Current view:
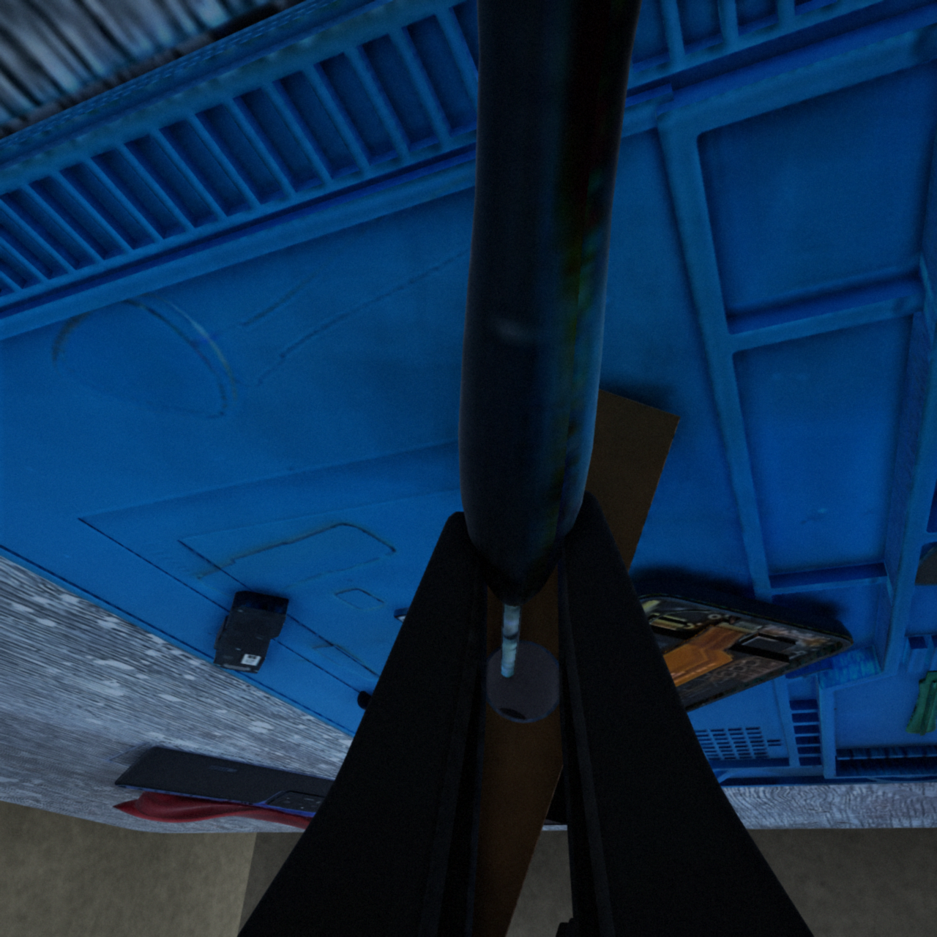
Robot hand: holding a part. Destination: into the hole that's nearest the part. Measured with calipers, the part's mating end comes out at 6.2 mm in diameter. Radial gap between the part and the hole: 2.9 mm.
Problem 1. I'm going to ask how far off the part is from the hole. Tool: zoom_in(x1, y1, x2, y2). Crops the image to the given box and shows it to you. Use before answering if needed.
zoom_in(380, 580, 570, 770)
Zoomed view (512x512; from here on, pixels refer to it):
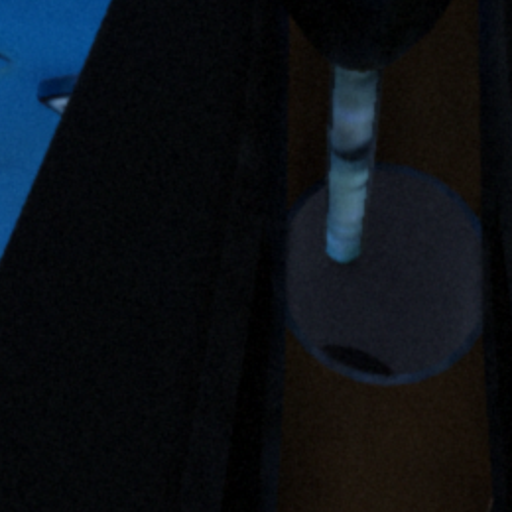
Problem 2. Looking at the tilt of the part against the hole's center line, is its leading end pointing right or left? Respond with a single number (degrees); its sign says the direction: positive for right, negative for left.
3
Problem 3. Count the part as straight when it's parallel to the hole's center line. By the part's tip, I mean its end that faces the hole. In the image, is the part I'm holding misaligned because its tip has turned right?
Yes
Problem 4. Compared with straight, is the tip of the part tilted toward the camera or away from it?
The tip is tilted 2° away from the camera.
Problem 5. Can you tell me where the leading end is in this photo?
[342, 257]
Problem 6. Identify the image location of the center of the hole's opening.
[383, 270]
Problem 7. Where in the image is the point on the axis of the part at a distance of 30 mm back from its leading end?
[358, 55]
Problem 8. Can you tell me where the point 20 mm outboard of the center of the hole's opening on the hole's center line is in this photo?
[422, 143]
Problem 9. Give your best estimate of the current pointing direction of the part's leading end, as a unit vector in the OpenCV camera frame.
[0.02, 0.54, 0.84]
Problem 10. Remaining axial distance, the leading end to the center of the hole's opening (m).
0.0009 m
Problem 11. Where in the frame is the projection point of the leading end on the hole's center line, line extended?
[385, 265]
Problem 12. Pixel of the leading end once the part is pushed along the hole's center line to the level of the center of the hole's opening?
[341, 262]
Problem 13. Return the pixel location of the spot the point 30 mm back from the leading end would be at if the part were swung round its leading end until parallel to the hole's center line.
[395, 44]
